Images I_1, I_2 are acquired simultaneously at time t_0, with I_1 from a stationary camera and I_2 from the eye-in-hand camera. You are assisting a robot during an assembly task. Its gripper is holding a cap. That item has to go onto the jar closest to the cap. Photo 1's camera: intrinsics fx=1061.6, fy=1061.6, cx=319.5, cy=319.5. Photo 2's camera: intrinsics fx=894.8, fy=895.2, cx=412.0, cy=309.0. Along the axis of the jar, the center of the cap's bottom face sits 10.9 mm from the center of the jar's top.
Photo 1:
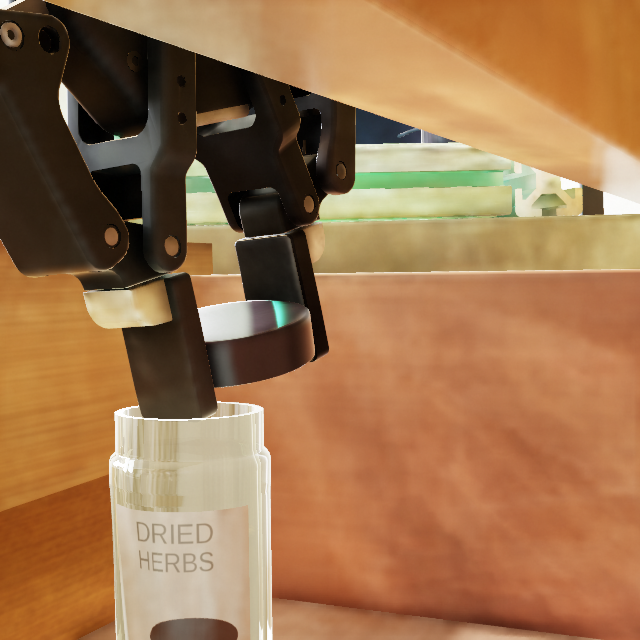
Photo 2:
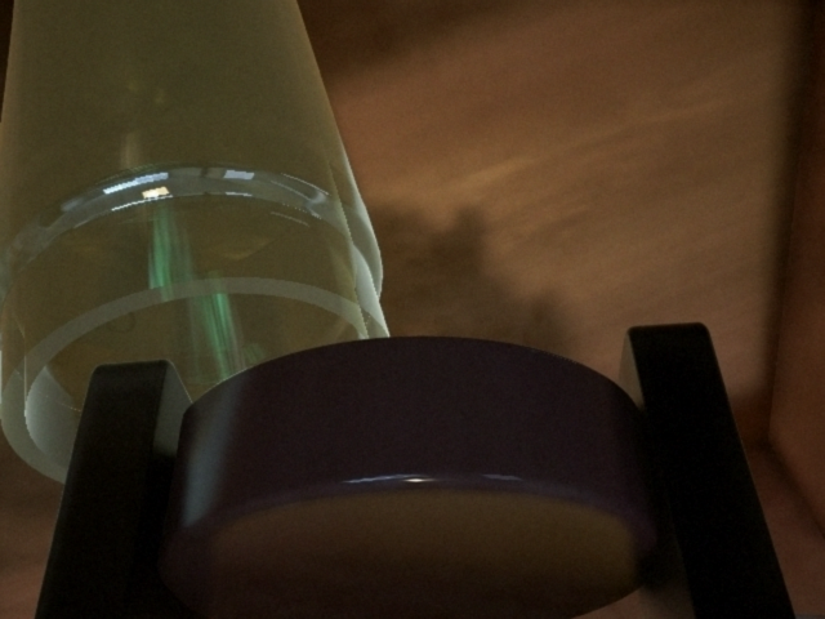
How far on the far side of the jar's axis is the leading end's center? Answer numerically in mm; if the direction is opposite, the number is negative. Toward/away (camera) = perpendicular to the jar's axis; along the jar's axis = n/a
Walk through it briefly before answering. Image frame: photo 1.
Photo 1: leading end at (235, 362), jar at (189, 409)
Photo 2: leading end at (408, 456), jar at (210, 405)
Let g be the gap along the axis, d the offset away from photo 1's camera, and s the offset to the right in photo 1
s ≈ 12.5 mm
In photo 1 it looks 12.3 mm out along the axis: 0.99 g + 0.12 d = 12.3
In photo 2 it looks 17.6 mm across the axis (right is positive): 0.6 d + 0.8 s = 17.6
Solving: g = 10.9 mm, d = 12.7 mm
=> 12.7
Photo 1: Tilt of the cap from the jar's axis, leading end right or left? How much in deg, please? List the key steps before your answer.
Leading end at (235, 362)
10 mm back along its center line: (230, 327)
If it were straight, that would be at (234, 325)
The difference has a component of 4.2 px left
At about 3.69 px/mm, that's 4.2 / 3.69 = 1.1 mm
Its back end leans asin(1.1 / 10) = 6° that way, so its leading end points right
=> 6 degrees right
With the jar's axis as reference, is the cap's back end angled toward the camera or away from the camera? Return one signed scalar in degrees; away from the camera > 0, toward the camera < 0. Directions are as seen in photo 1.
-11
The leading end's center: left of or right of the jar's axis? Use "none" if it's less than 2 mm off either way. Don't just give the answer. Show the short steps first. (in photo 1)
Leading end at (235, 362), jar at (189, 409)
Gap along the axis ≈ 10.9 mm
Pushed straight on, it lands at (236, 402)
Its miss has a component of 47.0 px right
Scale that way ≈ 3.76 px/mm
Offset = 47.0 / 3.76 = 12.5 mm
=> Right
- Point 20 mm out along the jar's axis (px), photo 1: (187, 332)
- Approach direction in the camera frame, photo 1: [0.03, 1.00, 0.04]
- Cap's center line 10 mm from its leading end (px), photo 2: (412, 559)
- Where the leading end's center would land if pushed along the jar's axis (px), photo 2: (382, 364)
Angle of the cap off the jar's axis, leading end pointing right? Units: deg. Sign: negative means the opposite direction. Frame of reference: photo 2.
12
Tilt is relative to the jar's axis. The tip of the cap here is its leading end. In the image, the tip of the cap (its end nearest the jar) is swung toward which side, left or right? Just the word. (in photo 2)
right
